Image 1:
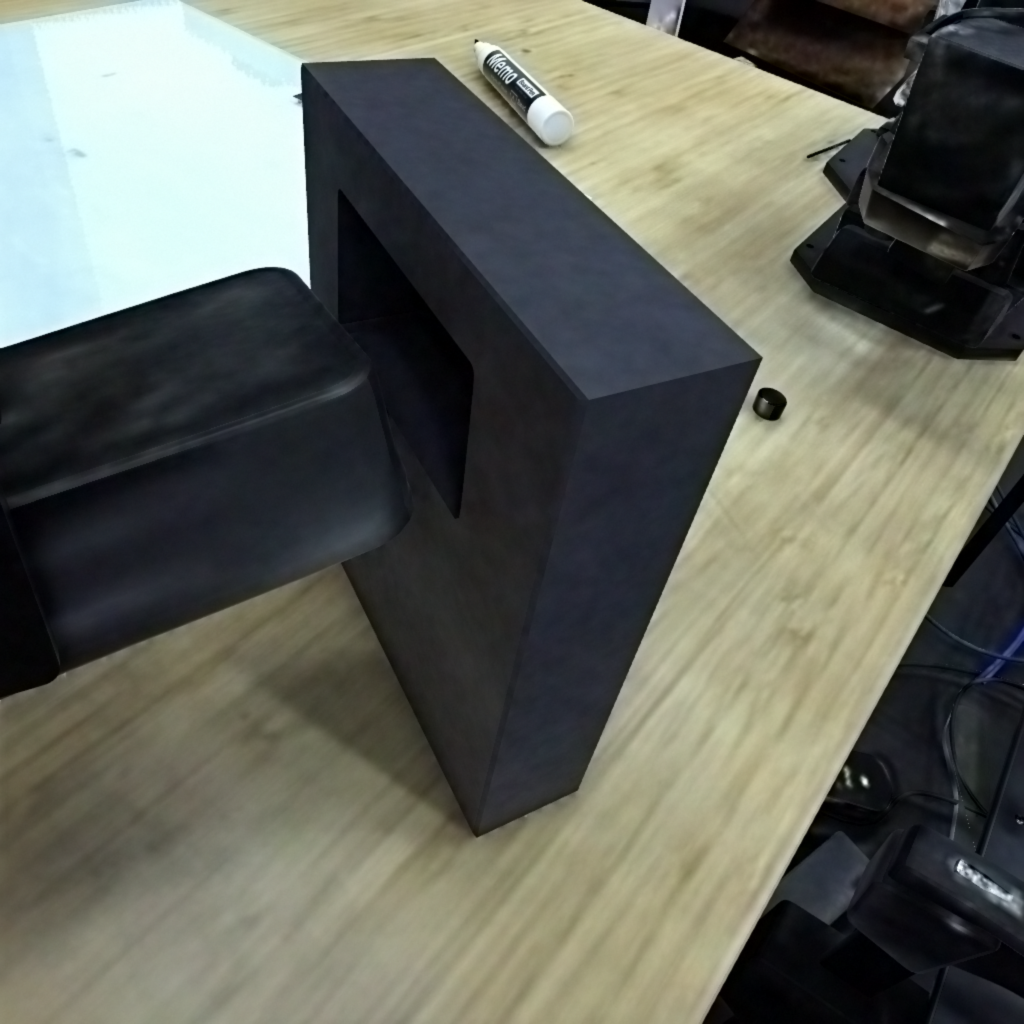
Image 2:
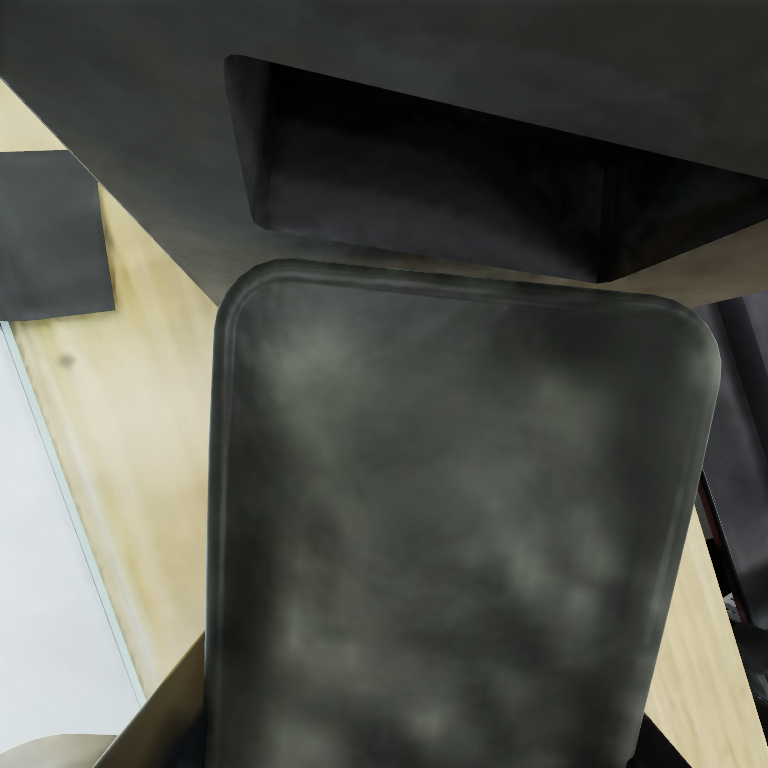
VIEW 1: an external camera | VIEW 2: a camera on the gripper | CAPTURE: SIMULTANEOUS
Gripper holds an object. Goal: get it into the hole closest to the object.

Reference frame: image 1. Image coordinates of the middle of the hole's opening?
(395, 348)
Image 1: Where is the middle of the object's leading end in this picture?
(356, 382)
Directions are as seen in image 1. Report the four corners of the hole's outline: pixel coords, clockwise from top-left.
(335, 183), (478, 372), (458, 524), (338, 331)
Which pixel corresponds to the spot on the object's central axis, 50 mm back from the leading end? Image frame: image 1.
(52, 491)
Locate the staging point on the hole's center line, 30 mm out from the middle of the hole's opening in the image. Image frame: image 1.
(212, 383)
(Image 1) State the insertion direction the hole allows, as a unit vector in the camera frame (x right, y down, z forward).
[0.87, -0.26, 0.41]
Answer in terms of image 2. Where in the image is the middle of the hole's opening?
(486, 215)
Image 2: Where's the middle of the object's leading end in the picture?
(455, 282)
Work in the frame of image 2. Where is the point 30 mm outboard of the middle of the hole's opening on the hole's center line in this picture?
(466, 473)
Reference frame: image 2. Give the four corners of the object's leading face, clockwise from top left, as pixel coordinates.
(246, 240), (710, 287), (581, 308), (307, 279)
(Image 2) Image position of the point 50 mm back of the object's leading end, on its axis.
(412, 634)
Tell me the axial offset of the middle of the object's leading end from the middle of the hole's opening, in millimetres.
6 mm
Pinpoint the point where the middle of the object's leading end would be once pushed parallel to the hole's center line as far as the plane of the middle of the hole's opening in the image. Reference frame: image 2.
(459, 235)
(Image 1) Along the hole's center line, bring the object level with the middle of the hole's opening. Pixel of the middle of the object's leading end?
(391, 375)
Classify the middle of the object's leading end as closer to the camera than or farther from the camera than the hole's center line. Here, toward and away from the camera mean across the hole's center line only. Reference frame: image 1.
Farther
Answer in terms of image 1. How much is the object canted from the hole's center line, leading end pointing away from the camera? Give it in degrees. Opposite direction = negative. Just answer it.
-5
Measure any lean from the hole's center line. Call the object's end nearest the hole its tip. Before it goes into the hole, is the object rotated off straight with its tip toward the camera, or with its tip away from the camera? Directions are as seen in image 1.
It's rotated with its tip toward the camera.
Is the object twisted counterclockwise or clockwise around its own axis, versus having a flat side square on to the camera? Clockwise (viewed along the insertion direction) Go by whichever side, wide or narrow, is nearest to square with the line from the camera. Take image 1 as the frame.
Clockwise
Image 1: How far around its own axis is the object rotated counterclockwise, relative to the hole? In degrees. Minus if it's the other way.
+12
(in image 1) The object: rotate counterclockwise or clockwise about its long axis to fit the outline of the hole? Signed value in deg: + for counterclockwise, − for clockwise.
-12
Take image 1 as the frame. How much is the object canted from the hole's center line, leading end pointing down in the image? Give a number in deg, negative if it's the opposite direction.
-8
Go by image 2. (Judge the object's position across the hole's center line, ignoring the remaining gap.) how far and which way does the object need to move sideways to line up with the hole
3 mm right
